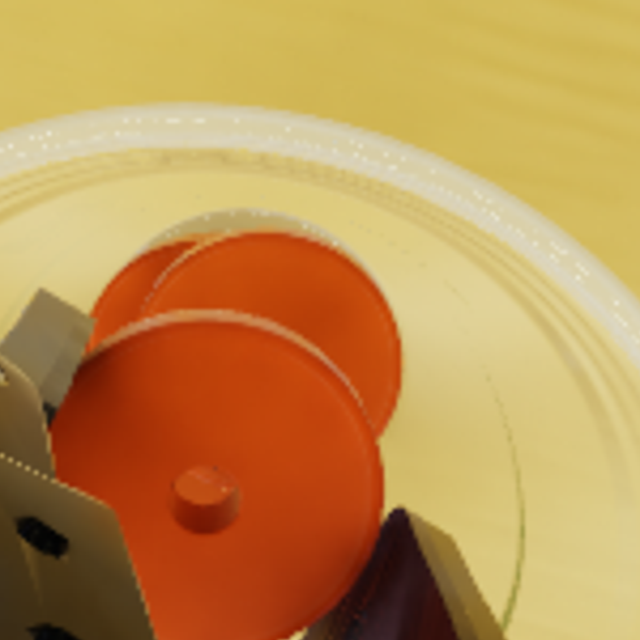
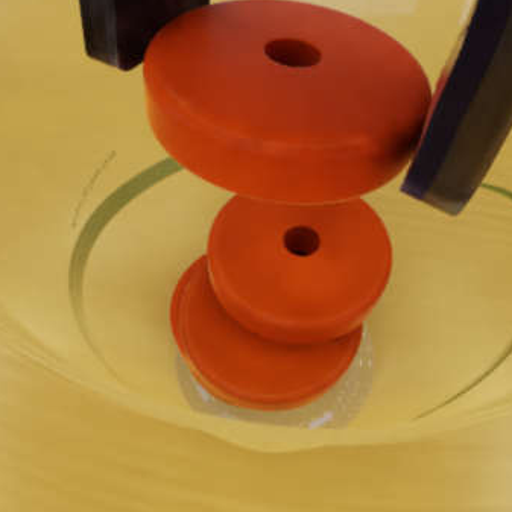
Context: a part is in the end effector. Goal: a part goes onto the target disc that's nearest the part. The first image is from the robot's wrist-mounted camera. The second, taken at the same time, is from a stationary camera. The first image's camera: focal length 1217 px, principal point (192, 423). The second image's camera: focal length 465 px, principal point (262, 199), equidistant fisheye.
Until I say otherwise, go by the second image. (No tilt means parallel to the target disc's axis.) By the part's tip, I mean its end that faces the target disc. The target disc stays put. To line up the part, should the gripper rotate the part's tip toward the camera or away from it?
Rotate the tip 2° away from the camera.
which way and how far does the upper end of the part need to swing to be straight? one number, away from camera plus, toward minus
-2°
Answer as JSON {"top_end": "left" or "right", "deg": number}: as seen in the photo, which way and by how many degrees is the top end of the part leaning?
{"top_end": "right", "deg": 4}
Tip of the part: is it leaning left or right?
Left.
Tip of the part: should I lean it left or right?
Right.
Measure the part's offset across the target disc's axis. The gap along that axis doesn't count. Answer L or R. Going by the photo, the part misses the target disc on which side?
L
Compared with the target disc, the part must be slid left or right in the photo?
Right
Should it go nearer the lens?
No
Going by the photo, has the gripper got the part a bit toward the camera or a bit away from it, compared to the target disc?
A bit toward the camera, 3 mm.
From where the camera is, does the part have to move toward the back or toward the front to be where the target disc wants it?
back
